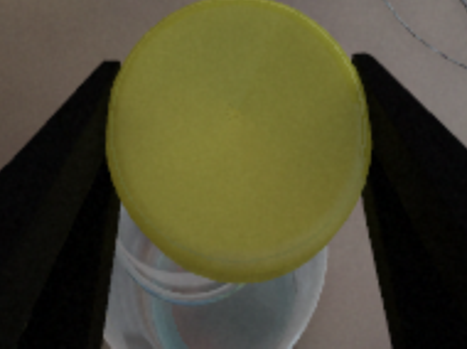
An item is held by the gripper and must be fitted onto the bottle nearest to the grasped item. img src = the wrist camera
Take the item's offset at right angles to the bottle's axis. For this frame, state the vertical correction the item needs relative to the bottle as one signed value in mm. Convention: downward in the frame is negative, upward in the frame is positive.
+2 mm
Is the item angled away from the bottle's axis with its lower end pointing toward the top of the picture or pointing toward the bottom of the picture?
up
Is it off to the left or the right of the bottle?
right
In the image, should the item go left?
Yes
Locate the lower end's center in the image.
(238, 142)
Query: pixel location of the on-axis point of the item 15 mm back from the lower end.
(237, 118)
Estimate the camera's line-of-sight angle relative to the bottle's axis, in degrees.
15 degrees
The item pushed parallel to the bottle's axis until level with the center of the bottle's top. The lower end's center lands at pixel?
(241, 180)
